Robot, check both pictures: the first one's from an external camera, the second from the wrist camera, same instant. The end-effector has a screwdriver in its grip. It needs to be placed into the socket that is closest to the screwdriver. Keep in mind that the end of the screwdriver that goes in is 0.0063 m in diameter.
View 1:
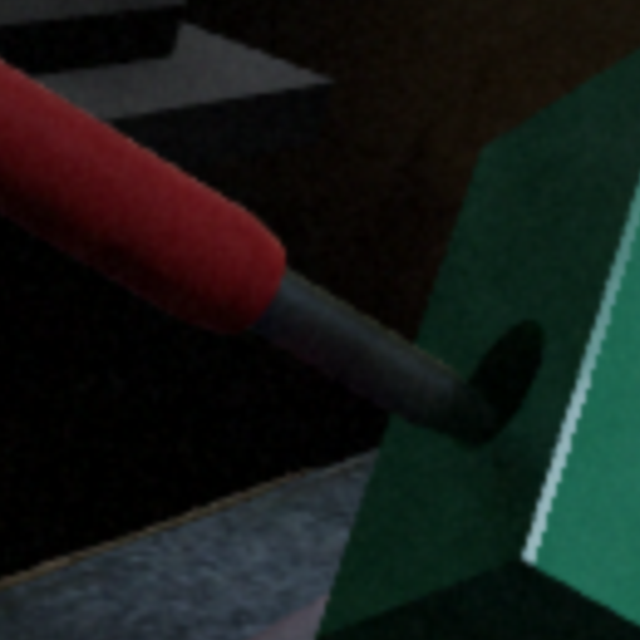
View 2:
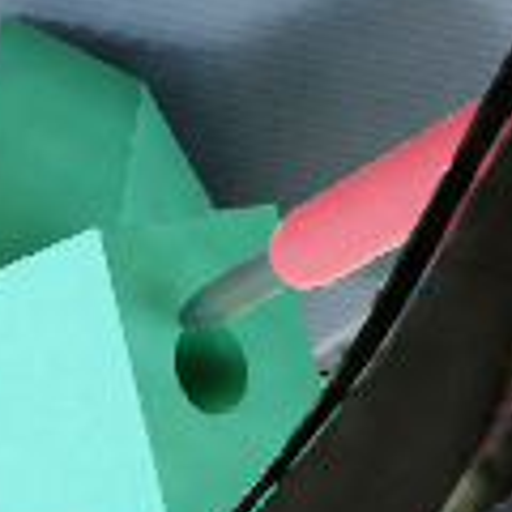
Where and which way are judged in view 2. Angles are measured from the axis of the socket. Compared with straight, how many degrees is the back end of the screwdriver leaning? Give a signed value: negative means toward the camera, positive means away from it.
-9°

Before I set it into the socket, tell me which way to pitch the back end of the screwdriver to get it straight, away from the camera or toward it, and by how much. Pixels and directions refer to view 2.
Away from the camera by 9°

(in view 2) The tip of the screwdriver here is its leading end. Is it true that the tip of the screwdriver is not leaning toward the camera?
Yes

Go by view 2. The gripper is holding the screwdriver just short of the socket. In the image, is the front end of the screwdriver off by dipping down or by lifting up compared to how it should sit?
down

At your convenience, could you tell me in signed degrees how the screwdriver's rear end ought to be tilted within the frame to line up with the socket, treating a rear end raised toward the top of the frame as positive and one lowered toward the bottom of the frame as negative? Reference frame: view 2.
-5°

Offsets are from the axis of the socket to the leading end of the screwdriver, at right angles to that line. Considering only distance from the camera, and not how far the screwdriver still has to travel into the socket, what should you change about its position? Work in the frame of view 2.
Move it farther from the camera

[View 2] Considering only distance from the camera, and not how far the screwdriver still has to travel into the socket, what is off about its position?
It is too close to the camera

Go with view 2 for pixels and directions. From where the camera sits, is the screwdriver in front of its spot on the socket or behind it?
in front

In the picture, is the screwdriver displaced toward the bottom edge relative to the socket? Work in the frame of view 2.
No

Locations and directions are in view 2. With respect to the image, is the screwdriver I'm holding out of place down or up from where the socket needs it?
up

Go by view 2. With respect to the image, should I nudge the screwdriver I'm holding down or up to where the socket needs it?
down
